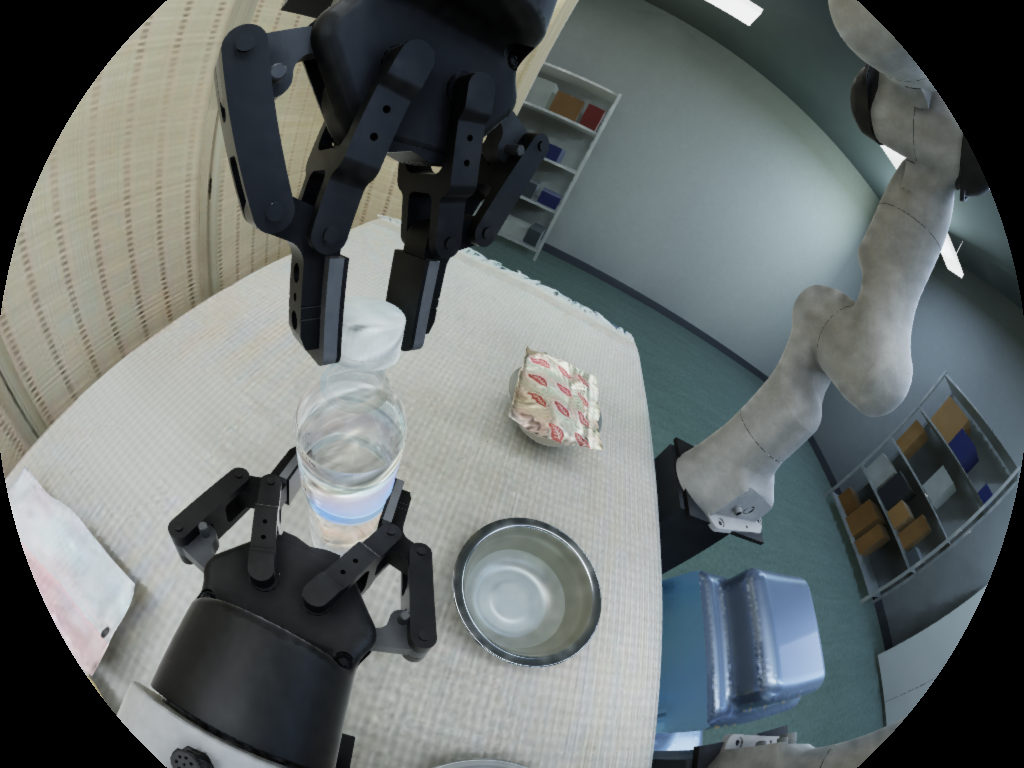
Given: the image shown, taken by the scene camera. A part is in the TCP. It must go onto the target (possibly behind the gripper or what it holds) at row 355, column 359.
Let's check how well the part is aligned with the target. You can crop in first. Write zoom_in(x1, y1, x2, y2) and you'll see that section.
zoom_in(270, 290, 400, 420)
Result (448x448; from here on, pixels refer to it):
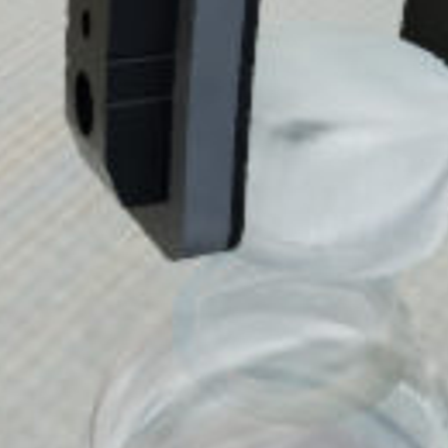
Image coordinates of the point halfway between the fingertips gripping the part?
(325, 146)
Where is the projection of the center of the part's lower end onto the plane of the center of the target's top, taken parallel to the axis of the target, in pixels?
(311, 238)
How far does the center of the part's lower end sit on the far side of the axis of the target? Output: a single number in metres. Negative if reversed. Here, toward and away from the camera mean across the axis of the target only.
-0.002
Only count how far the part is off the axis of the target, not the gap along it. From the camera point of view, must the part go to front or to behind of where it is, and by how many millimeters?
To behind, 2 mm
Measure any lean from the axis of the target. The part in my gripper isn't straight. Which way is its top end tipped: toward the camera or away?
Away from the camera.
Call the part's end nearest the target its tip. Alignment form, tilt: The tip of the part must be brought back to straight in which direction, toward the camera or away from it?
The tip must be brought back 10.3° away from the camera.
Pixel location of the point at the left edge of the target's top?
(203, 209)
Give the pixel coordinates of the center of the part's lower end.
(316, 204)
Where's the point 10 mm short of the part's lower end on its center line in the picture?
(327, 125)
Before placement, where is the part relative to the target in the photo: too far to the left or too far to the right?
It's too far to the right.
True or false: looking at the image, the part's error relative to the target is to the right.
True
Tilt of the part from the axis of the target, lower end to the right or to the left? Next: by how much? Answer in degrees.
1.8° right
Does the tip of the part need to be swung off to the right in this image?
No.
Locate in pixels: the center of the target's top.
(307, 226)
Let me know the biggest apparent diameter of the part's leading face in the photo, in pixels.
262
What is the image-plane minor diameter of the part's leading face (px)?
135
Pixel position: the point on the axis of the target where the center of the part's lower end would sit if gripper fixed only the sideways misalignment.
(312, 192)
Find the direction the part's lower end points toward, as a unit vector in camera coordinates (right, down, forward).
[-0.32, 0.82, 0.48]
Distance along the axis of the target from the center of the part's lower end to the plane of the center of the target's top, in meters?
0.005 m
